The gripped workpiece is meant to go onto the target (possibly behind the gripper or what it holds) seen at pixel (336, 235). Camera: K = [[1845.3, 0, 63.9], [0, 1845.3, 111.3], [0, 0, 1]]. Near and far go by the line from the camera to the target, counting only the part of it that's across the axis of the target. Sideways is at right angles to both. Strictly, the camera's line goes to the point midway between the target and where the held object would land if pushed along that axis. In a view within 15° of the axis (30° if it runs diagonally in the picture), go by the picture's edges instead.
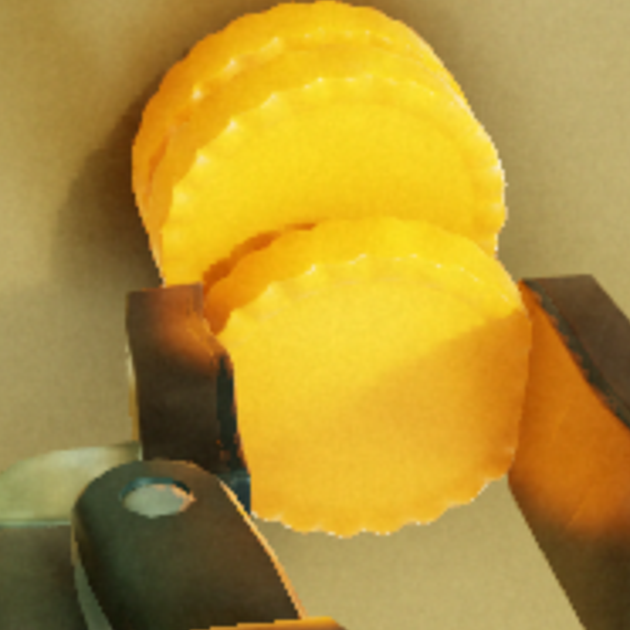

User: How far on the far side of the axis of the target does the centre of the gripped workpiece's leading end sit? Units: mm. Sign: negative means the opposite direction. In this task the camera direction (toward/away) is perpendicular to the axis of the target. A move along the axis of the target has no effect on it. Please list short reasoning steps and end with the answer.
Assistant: Leading end at (354,357), target at (336,235)
Gap along the axis ≈ 2.7 mm
Pushed straight on, it lands at (346,340)
Its miss has a component of 98.7 px away from the camera
Scale that way ≈ 8.67 px/mm
Offset = 98.7 / 8.67 = 11.4 mm
Final answer: +11.4
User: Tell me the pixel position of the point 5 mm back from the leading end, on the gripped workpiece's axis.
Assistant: (364,392)
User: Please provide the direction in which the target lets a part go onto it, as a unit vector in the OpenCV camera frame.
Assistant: [-0.16, -0.48, 0.86]
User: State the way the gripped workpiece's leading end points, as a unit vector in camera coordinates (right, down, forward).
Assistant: [-0.03, -0.51, 0.86]
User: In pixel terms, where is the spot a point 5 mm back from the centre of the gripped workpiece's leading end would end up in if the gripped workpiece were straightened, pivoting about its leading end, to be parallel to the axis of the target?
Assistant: (371,390)
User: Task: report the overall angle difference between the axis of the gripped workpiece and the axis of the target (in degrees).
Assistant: 7°
